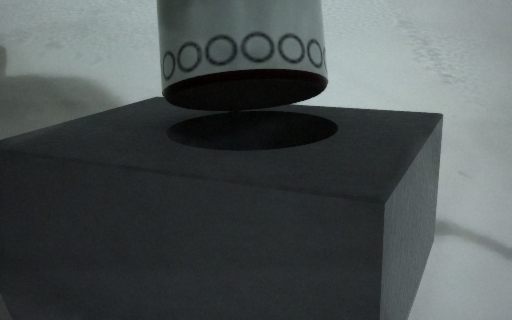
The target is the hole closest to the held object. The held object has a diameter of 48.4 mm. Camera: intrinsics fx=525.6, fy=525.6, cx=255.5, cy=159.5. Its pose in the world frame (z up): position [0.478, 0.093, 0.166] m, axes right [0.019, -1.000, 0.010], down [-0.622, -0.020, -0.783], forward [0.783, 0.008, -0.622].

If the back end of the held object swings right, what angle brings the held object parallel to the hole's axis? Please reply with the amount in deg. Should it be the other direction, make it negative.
2

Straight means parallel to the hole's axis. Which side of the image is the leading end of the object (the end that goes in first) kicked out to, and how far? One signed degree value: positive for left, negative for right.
-2°

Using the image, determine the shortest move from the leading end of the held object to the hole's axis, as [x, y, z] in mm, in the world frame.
[-2.1, -1.6, 0.9]

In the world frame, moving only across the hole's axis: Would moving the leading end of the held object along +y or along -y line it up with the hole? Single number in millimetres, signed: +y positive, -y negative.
-1.6

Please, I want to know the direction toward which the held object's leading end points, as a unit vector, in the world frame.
[-0.68, -0.09, -0.73]

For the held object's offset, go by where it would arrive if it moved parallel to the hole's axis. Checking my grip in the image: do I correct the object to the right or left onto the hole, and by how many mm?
Right, 1.5 mm

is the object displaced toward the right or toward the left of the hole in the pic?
toward the left

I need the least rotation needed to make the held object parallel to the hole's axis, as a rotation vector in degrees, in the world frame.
[3, -21, 0]

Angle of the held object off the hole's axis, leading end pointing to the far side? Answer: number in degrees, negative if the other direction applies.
-21

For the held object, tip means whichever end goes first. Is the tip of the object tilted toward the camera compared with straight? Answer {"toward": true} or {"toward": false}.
{"toward": true}

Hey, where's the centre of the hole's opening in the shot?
(252, 127)

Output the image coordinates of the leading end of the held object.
(246, 97)

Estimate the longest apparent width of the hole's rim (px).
172

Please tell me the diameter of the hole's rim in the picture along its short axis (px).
39

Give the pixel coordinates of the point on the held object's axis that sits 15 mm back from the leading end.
(242, 47)

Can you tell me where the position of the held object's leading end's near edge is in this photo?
(243, 78)

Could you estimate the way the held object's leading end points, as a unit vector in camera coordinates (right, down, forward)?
[0.07, 0.99, -0.08]

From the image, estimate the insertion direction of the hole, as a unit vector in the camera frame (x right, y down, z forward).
[0.03, 0.96, 0.29]

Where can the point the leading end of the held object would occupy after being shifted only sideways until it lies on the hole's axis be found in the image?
(251, 98)

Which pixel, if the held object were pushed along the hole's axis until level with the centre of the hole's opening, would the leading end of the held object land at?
(247, 126)

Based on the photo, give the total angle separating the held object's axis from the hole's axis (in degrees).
21
